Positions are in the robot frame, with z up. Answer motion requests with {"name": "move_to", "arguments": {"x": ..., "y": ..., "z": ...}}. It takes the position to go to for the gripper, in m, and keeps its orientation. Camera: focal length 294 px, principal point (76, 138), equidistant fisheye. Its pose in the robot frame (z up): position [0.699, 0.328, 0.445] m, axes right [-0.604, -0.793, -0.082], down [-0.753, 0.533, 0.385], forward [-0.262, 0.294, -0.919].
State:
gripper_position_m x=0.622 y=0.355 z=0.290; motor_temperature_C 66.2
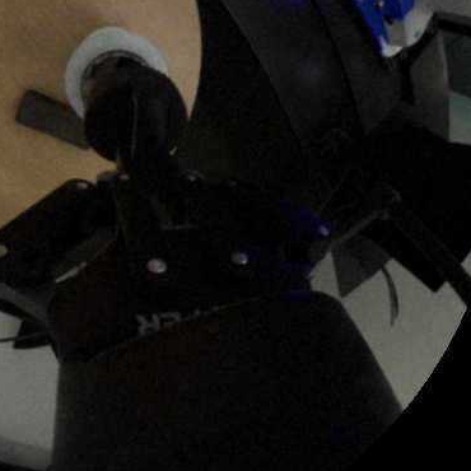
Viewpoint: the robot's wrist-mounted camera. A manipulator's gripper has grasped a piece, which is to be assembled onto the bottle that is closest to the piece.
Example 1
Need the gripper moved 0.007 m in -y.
{"name": "move_to", "arguments": {"x": 0.622, "y": 0.348, "z": 0.290}}
